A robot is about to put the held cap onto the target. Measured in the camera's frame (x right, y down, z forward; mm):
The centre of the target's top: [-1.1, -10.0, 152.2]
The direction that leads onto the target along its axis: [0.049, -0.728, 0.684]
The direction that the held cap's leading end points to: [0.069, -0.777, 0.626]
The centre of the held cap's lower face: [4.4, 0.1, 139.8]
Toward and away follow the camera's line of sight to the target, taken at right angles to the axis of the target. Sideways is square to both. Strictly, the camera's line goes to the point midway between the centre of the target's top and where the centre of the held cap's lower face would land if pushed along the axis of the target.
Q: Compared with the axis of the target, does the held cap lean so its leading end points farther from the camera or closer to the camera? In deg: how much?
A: Closer, 4 deg
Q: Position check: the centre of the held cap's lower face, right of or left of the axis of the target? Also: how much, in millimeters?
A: Right, 6 mm
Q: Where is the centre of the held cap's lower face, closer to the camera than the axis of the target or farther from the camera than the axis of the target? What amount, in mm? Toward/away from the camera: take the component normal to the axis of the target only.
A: Closer, 2 mm
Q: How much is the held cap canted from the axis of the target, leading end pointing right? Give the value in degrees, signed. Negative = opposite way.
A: 1
